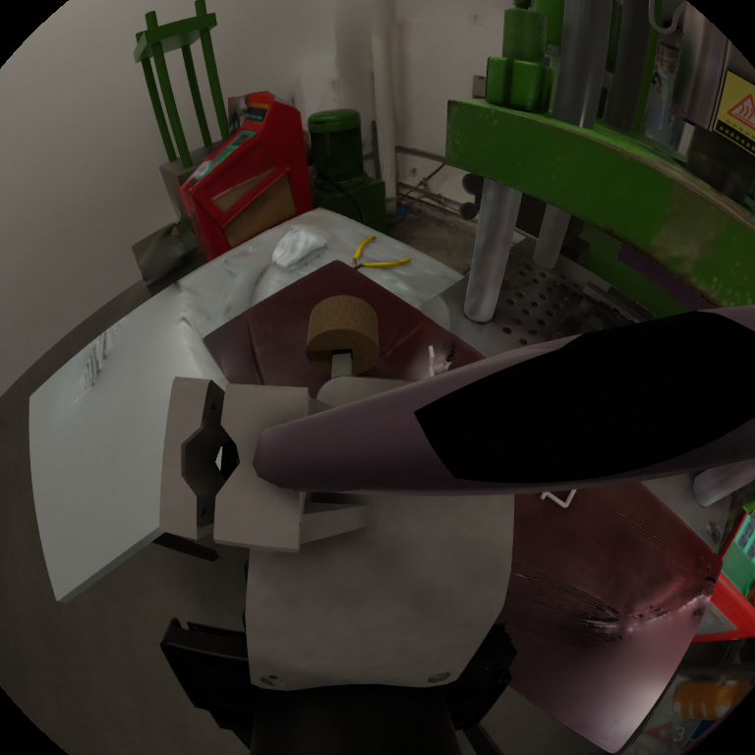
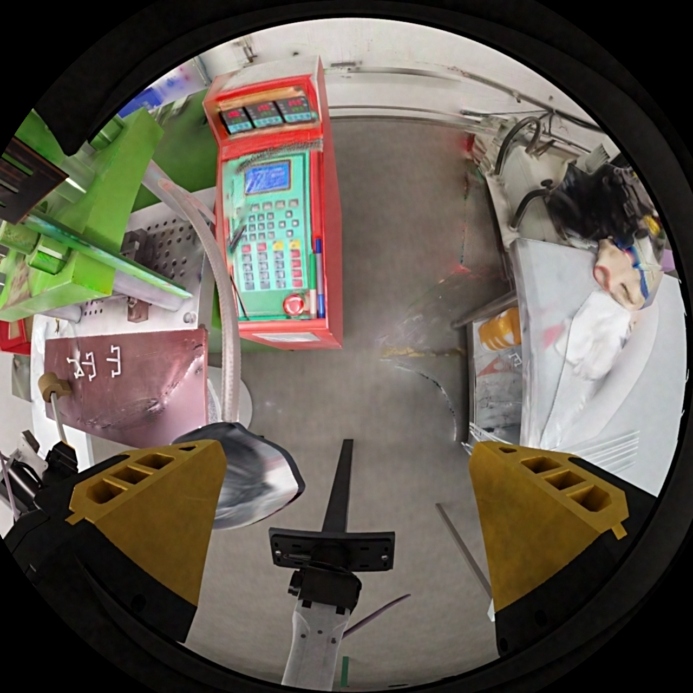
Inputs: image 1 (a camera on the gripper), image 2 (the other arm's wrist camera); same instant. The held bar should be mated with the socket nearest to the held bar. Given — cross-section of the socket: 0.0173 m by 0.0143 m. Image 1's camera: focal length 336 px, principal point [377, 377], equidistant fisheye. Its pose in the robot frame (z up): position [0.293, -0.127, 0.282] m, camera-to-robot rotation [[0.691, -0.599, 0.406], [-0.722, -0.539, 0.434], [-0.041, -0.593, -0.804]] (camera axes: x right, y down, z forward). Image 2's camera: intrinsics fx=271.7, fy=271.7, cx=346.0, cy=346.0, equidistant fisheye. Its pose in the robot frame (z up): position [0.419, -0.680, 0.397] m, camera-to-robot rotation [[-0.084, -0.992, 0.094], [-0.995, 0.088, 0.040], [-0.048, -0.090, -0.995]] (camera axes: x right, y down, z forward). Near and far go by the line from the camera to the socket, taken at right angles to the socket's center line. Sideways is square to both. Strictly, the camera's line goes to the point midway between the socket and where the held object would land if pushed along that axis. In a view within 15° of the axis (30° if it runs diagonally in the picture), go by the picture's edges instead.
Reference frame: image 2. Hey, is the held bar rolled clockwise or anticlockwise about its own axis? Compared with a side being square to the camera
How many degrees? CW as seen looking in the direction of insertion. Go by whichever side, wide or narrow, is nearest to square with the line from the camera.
Unclear from this view: somewhere between 65 degrees clockwise and 7 degrees clockwise. I'd look again from closer, or from another side.

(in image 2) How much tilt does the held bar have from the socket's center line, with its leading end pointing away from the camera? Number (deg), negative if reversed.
9

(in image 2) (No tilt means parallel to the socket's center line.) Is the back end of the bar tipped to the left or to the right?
left

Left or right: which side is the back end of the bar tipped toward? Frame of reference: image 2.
Left

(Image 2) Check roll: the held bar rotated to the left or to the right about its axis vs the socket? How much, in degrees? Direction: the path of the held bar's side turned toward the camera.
2 degrees left

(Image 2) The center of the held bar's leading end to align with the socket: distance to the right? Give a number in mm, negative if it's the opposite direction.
0

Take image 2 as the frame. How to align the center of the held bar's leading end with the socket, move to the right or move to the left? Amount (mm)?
0 mm
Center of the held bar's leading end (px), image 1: [342, 359]
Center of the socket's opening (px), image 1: [342, 354]
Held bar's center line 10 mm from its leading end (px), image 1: [342, 366]
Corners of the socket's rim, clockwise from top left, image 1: [331, 349], [351, 348], [353, 359], [333, 360]
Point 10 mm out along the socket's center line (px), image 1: [342, 363]
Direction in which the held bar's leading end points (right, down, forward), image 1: [-0.06, -0.64, 0.77]
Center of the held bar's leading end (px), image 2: [53, 395]
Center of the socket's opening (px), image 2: [52, 393]
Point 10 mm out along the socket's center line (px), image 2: [53, 396]
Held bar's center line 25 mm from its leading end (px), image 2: [54, 402]
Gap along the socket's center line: 5 mm
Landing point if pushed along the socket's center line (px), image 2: [52, 393]
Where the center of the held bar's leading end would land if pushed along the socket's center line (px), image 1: [342, 354]
